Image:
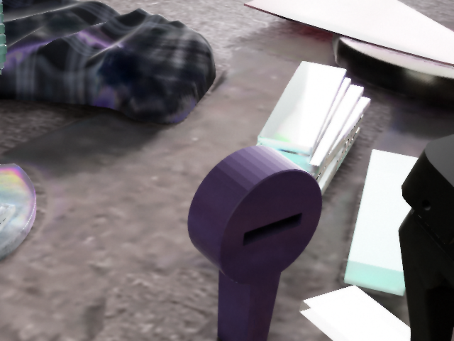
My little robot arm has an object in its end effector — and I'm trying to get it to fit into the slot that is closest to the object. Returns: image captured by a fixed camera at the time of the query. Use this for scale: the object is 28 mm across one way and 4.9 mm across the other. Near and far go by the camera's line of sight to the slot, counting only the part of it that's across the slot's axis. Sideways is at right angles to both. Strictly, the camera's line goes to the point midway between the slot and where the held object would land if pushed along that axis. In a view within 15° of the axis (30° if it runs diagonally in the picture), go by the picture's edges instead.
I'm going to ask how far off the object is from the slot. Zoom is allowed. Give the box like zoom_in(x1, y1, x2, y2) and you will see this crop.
zoom_in(200, 131, 410, 341)
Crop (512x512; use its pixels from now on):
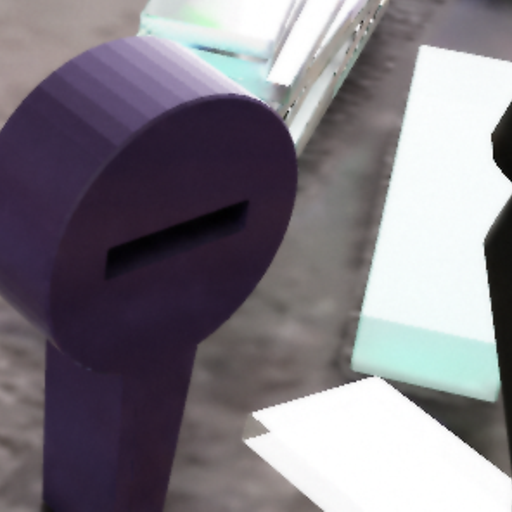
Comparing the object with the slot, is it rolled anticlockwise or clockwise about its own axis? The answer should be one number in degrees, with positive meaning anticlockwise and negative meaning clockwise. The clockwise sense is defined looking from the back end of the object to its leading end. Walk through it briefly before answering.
Across its leading end, its midline runs from (305, 419) to (313, 392)
Matched to the slot, that would run from (307, 418) to (311, 393)
So it's rolled about 8° clockwise
Answer: -8
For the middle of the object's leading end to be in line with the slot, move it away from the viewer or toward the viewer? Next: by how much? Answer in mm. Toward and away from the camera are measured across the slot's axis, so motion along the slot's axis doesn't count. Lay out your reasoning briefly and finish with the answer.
Leading end at (309, 405), slot at (178, 239)
Gap along the axis ≈ 34.3 mm
Pushed straight in, it lands at (169, 289)
Its miss has a component of 24.6 px away from the viewer
Scale that way ≈ 3.72 px/mm
Offset = 24.6 / 3.72 = 6.6 mm
Answer: 6.6 mm toward
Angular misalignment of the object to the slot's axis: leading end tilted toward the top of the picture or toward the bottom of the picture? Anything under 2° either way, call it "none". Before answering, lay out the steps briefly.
Leading end at (309, 405)
20 mm back along its center line: (402, 481)
If it were straight, that would be at (401, 482)
The difference has a component of 1.2 px toward the top of the picture
At about 6.9 px/mm, that's 1.2 / 6.9 = 0.2 mm
Its back end leans asin(0.2 / 20) = 1° that way, so its leading end points toward the bottom of the picture
Answer: none
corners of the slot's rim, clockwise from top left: (107, 249), (249, 198), (244, 230), (104, 281)
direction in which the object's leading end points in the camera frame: [-0.59, -0.44, 0.67]
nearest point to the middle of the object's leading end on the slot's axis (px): (321, 353)
